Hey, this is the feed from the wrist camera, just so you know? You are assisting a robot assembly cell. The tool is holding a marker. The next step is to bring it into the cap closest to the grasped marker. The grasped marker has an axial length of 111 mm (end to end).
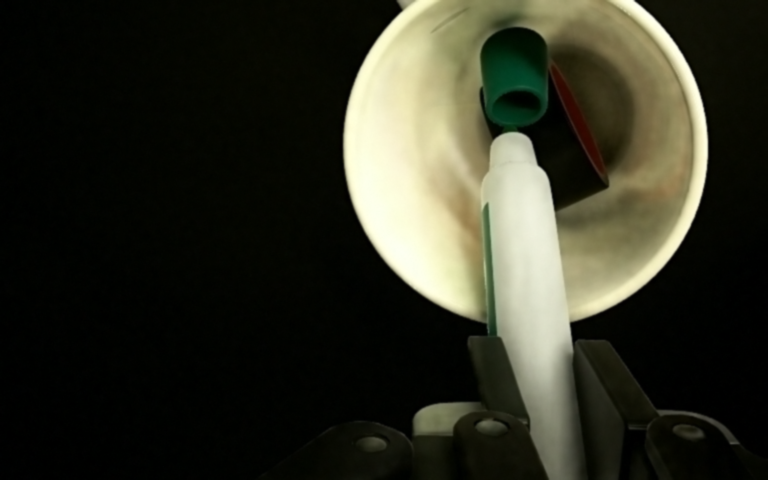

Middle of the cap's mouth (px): [516, 108]
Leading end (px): [509, 128]
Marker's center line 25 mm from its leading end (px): [515, 195]
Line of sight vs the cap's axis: 46 degrees
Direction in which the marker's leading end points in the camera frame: [0.04, -0.76, 0.64]
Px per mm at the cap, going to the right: 3.7
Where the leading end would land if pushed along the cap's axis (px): [509, 118]
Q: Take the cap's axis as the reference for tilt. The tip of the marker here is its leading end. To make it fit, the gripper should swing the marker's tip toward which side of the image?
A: Right
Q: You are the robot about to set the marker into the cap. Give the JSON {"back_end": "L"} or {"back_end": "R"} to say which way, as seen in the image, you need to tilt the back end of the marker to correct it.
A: {"back_end": "L"}
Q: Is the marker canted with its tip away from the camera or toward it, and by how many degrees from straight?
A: Tip away from the camera, 5°
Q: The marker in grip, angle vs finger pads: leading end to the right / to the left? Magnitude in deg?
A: 1 degree right
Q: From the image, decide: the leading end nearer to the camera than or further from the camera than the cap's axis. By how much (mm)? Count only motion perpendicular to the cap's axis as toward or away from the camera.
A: 3.9 mm further
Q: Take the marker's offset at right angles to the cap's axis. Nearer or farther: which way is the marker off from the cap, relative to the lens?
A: Farther
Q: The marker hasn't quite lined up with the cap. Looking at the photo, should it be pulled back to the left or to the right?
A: It should be pulled back to the right.
